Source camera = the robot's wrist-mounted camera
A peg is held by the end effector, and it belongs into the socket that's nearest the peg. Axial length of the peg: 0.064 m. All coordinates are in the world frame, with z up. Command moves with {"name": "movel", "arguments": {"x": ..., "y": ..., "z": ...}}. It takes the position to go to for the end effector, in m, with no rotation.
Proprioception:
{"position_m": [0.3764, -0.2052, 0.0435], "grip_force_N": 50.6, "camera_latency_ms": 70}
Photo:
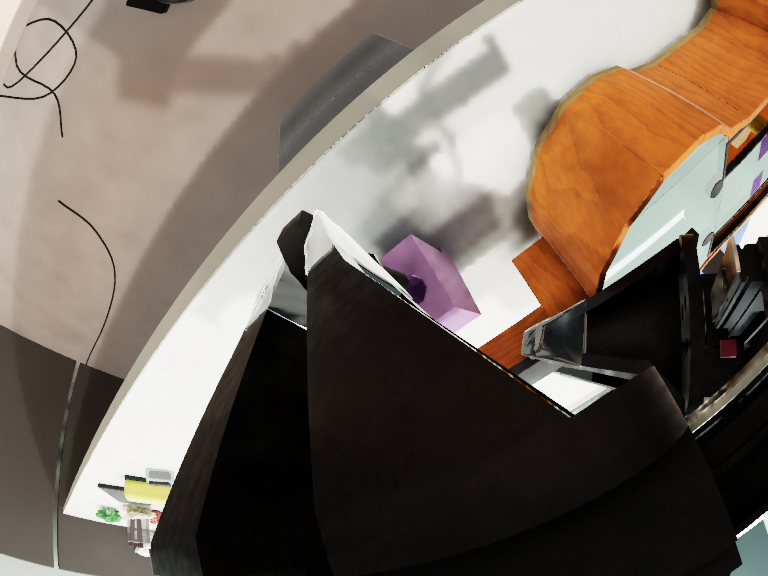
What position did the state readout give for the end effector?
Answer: [0.3764, -0.2052, 0.0435]
